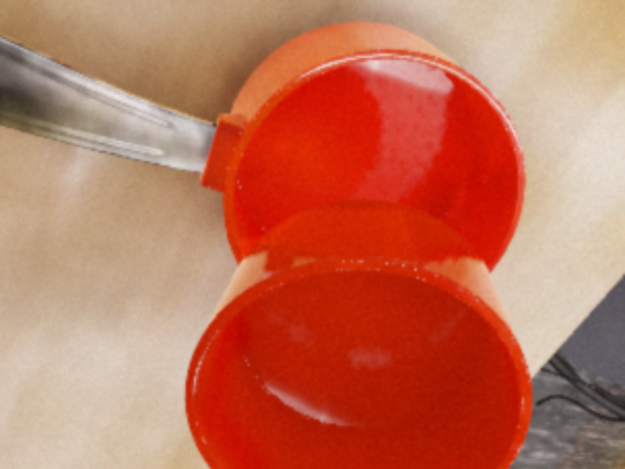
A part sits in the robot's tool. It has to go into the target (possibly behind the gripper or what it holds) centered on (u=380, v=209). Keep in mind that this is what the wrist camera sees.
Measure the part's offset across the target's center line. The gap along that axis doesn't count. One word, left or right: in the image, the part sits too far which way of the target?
left
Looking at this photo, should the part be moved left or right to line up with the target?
It should be moved right.
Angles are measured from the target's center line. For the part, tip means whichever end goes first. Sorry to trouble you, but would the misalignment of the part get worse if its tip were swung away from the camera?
Yes
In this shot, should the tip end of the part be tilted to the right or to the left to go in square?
It should be tilted to the left.
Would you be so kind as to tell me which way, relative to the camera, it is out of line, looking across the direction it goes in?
Away from the camera
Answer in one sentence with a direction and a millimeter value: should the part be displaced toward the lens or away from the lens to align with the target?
It should be displaced 13 mm toward the lens.
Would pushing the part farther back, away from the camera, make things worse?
Yes
